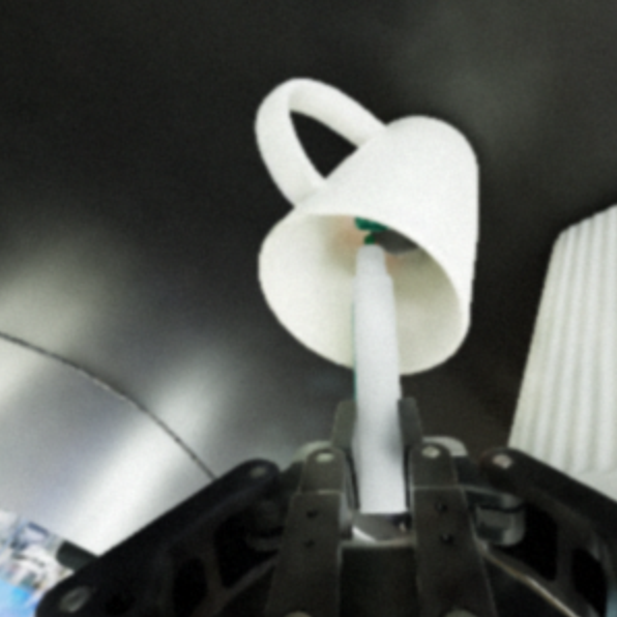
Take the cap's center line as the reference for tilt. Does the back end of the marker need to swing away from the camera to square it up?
Yes

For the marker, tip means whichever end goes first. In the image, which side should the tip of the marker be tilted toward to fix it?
Right

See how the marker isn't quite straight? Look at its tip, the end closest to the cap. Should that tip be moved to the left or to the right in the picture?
Right

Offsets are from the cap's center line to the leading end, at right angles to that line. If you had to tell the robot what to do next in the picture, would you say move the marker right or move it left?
I'd say move it right.

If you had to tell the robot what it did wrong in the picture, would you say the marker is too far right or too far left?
I'd say it's too far left.

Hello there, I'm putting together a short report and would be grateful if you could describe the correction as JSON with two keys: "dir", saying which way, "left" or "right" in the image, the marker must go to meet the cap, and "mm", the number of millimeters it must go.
{"dir": "right", "mm": 2}
